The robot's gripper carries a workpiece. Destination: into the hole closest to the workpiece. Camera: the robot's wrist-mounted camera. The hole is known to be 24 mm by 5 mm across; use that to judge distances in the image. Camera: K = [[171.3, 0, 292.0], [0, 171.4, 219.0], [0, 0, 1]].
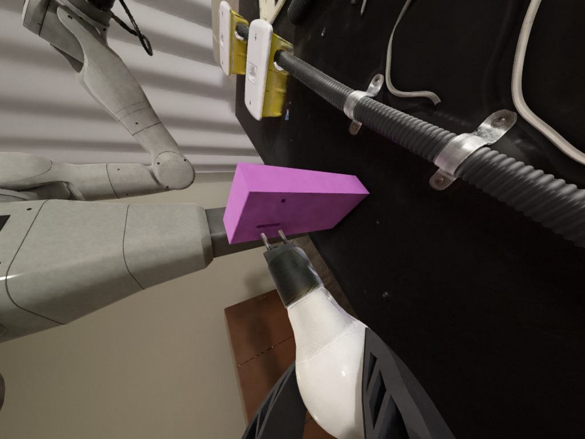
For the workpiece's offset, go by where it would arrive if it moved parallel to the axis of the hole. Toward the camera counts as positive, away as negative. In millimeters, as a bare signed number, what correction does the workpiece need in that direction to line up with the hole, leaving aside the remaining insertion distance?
7.2

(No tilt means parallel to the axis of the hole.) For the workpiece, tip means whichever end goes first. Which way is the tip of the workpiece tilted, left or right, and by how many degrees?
Left, 5.1 degrees

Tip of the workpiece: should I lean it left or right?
Right.
